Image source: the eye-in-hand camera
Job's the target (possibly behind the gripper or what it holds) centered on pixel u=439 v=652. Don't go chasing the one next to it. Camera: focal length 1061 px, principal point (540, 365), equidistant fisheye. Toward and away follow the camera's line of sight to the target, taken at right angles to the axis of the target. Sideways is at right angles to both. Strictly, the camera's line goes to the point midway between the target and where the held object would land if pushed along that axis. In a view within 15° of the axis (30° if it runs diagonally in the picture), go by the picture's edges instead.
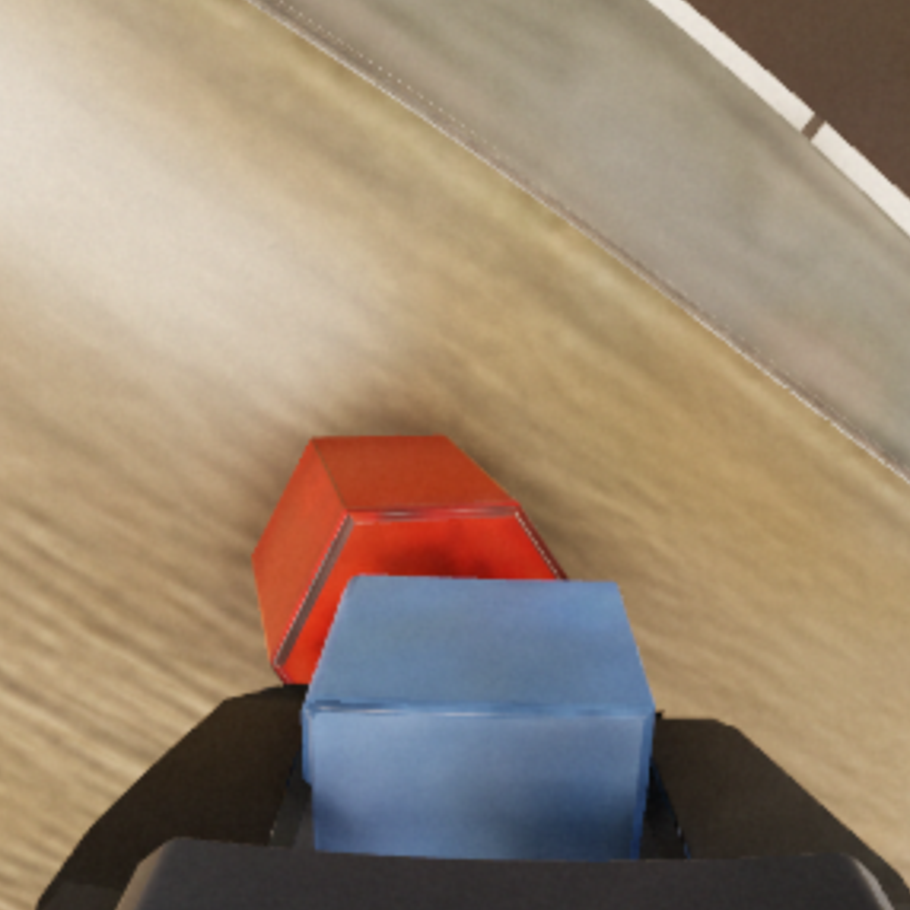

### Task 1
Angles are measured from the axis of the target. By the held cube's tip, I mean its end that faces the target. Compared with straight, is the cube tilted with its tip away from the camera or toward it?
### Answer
It's tilted with its tip away from the camera.
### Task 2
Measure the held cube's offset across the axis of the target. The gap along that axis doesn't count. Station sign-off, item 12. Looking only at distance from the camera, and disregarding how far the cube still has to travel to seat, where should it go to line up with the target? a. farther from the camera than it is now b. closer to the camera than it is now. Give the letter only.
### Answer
a
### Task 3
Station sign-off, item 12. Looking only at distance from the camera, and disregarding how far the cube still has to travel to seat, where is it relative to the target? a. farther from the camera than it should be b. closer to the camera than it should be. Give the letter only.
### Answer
b
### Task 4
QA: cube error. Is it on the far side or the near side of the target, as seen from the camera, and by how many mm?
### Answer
Near side, 1.5 mm
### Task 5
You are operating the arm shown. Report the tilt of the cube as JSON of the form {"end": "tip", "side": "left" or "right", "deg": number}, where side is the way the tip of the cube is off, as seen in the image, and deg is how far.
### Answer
{"end": "tip", "side": "right", "deg": 13}
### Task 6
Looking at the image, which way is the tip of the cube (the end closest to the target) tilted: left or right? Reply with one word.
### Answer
right
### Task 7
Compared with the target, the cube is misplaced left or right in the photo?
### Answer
Right
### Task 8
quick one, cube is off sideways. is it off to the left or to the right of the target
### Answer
to the right
